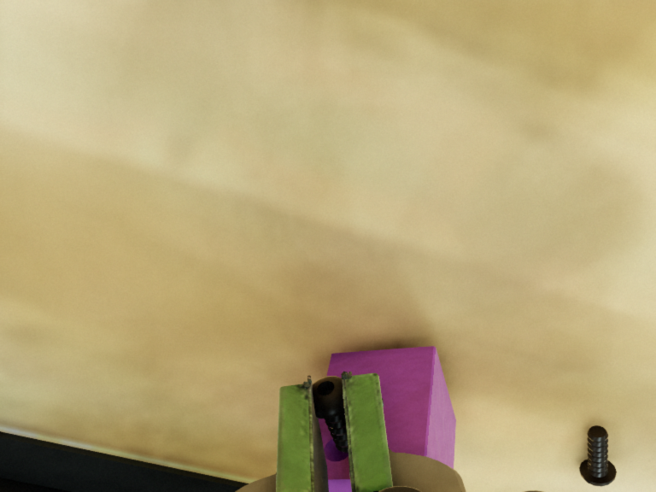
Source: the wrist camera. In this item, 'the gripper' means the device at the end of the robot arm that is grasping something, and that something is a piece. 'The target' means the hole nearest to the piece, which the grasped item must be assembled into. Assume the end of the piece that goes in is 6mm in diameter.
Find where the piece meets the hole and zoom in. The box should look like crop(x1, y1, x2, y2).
crop(290, 350, 430, 490)
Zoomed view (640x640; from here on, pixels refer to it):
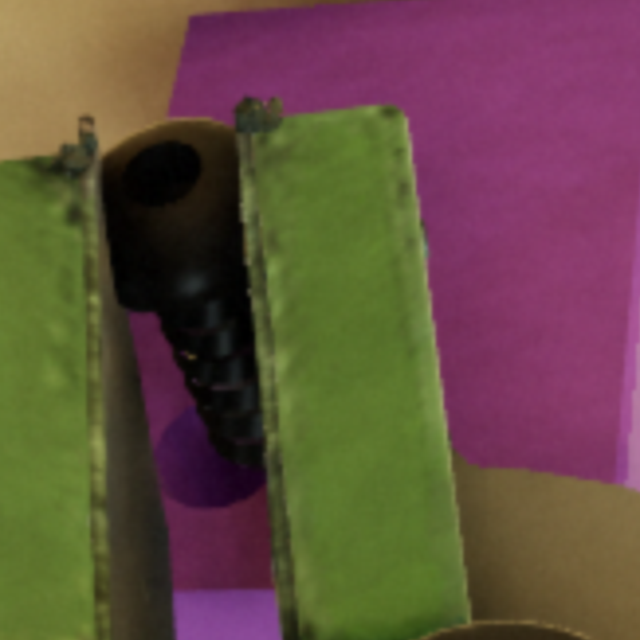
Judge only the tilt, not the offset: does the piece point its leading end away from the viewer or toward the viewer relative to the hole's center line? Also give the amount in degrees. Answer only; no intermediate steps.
0.9° away
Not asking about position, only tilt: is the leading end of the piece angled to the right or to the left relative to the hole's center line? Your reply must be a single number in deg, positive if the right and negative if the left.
0.0
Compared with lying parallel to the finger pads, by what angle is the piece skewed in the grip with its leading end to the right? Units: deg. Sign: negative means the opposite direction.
+9.7
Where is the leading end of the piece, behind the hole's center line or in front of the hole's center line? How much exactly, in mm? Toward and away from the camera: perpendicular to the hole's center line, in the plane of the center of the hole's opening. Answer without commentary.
5.2 mm in front
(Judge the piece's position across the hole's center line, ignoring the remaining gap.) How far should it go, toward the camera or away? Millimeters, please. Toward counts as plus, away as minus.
-5.2 mm
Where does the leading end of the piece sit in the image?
(269, 428)
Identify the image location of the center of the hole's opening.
(218, 451)
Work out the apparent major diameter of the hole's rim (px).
138
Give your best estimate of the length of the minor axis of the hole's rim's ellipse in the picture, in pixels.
106
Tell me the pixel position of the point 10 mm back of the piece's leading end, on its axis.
(216, 302)
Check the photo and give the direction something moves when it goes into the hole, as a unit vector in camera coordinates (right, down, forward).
[0.28, 0.78, 0.57]
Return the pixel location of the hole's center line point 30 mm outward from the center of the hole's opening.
(45, 57)
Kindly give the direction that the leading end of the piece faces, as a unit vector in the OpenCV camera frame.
[0.27, 0.77, 0.58]
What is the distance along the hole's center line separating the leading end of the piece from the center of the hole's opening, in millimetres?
6.0
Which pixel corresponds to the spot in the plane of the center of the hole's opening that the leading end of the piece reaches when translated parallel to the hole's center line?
(300, 501)
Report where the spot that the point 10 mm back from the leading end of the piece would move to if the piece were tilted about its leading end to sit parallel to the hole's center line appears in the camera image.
(214, 299)
